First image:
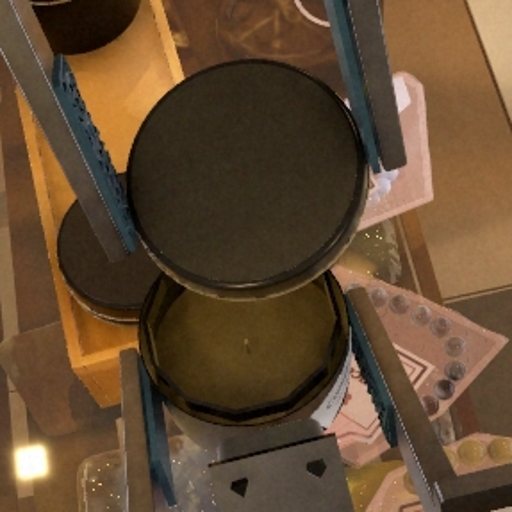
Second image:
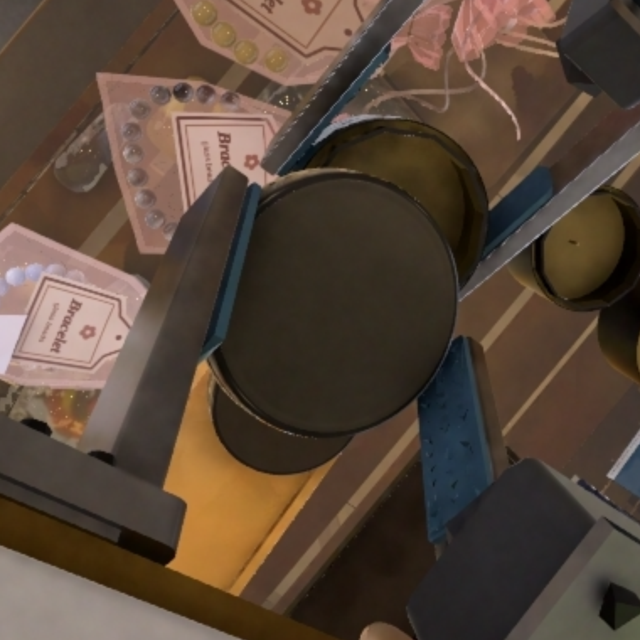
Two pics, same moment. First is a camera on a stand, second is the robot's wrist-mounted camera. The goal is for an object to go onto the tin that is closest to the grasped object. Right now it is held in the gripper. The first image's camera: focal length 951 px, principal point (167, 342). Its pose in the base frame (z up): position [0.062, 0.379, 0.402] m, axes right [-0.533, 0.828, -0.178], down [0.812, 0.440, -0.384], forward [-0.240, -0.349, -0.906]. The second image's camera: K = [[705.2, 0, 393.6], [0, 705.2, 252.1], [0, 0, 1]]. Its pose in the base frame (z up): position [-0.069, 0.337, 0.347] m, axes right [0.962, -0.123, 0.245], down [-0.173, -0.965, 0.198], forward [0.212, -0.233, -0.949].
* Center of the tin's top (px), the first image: (239, 319)
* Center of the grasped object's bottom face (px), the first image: (246, 183)
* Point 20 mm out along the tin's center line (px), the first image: (231, 290)
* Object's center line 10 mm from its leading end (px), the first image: (241, 171)
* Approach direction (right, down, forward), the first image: [0.18, 0.38, 0.91]
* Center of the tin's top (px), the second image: (396, 226)
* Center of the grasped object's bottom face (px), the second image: (329, 301)
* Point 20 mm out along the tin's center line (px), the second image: (414, 238)
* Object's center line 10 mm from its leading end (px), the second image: (344, 307)
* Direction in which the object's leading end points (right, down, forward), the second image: [-0.43, -0.09, 0.90]
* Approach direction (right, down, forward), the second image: [-0.24, -0.20, 0.95]
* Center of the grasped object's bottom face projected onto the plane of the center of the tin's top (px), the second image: (313, 274)
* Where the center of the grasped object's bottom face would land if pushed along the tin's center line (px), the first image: (256, 235)

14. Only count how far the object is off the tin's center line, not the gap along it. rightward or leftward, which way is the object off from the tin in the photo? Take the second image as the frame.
leftward

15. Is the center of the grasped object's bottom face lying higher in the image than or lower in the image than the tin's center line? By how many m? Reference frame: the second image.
0.0131 m lower

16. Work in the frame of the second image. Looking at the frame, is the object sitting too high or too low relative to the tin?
Too low

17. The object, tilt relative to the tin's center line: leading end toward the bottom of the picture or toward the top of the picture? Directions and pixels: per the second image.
Down

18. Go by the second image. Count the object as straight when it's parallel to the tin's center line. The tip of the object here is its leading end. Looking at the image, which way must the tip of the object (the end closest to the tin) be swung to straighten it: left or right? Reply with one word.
right

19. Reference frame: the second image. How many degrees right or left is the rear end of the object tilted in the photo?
12° right.
